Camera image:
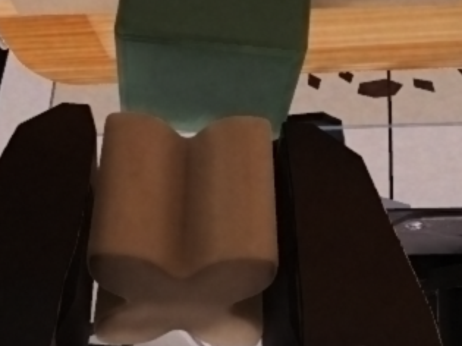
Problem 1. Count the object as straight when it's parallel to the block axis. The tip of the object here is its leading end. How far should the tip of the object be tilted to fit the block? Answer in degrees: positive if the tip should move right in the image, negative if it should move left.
+3.3°
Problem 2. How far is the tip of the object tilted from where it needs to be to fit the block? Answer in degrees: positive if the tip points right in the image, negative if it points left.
-3.3°
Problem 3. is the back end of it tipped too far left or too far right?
right
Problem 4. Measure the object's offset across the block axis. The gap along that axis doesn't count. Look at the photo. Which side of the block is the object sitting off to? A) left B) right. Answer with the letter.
A
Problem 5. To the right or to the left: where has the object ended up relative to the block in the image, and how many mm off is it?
To the left, 1.6 mm
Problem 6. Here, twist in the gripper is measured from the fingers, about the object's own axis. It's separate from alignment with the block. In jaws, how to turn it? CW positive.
+1.6°
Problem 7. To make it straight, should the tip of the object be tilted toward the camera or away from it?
The tip should be tilted 14.1° toward the camera.
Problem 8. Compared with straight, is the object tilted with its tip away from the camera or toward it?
It's tilted with its tip away from the camera.
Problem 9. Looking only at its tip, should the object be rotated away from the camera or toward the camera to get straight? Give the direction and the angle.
Toward the camera, 14.1°
